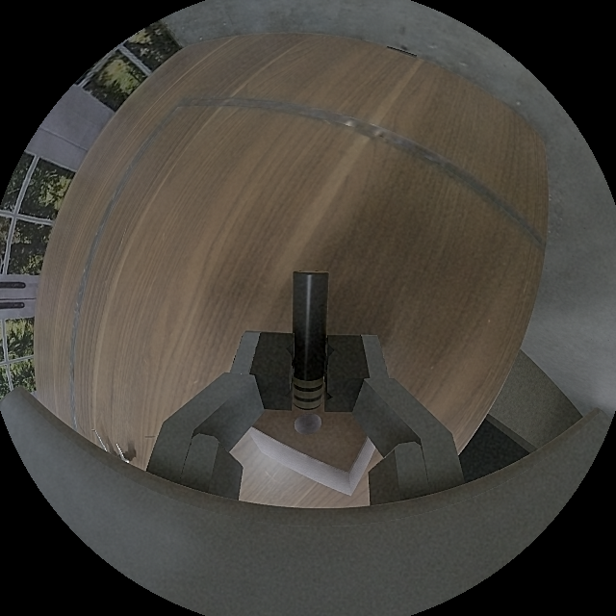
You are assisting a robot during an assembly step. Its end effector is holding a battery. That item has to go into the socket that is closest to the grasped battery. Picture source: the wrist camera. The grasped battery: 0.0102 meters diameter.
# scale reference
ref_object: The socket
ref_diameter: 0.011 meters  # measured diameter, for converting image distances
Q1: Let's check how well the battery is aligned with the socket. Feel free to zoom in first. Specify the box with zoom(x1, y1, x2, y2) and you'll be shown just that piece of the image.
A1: zoom(210, 320, 380, 490)
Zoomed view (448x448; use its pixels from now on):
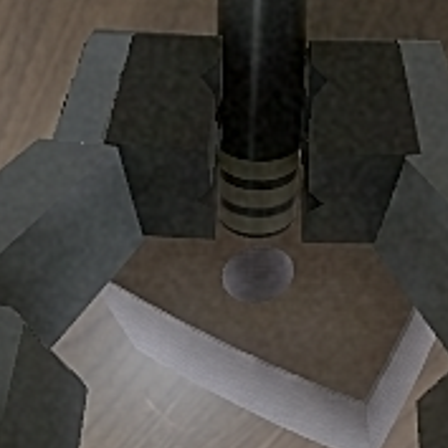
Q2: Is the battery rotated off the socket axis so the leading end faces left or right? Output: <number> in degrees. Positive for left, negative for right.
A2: 13
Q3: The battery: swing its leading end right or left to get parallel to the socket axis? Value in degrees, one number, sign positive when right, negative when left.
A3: 13
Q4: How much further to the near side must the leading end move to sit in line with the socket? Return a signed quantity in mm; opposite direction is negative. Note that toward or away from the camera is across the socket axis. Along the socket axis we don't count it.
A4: -3
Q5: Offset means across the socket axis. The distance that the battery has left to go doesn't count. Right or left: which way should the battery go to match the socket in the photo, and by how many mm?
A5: Left, 2 mm
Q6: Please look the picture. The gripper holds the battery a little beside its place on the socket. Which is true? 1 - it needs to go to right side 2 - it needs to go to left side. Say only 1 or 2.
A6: 2
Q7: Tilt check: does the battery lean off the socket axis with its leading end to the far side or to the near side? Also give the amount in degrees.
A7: 9° to the near side
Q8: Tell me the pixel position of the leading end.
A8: [255, 221]
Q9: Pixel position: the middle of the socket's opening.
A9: [257, 273]
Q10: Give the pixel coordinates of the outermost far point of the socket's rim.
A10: [250, 247]
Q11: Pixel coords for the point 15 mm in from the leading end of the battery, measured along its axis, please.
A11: [258, 123]
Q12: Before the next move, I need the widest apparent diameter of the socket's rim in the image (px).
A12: 72
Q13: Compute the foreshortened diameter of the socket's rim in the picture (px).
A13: 56
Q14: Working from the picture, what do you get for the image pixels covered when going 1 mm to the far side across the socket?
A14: 5.1
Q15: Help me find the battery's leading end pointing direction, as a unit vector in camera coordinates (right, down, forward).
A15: [-0.03, 0.97, 0.24]
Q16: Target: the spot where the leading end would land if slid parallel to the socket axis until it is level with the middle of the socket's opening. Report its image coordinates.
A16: [273, 284]
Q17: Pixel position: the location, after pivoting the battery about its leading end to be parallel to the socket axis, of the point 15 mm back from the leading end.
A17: [233, 139]
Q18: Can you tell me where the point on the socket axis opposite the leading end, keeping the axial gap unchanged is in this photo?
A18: [238, 209]
